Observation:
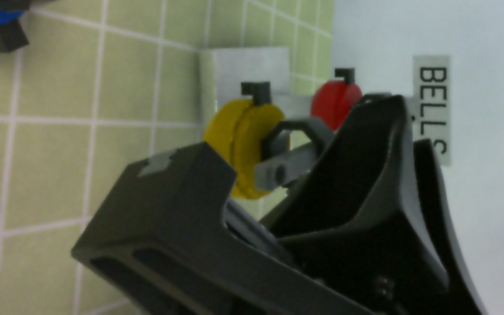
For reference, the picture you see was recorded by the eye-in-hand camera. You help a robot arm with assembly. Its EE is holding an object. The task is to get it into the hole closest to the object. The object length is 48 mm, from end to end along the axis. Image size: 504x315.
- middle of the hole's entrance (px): (280, 174)
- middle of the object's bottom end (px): (286, 193)
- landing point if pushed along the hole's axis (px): (282, 193)

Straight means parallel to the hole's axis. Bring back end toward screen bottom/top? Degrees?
Toward screen bottom, 27.8°

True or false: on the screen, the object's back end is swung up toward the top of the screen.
True

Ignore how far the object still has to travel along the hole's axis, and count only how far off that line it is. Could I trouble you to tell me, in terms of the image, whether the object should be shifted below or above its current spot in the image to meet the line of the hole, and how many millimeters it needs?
Above, 6.5 mm

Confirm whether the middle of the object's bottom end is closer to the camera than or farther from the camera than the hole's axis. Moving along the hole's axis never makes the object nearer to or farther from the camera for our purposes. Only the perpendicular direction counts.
farther

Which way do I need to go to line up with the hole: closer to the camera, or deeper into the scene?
Closer to the camera.
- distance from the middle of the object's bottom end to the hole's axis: 0.0073 m
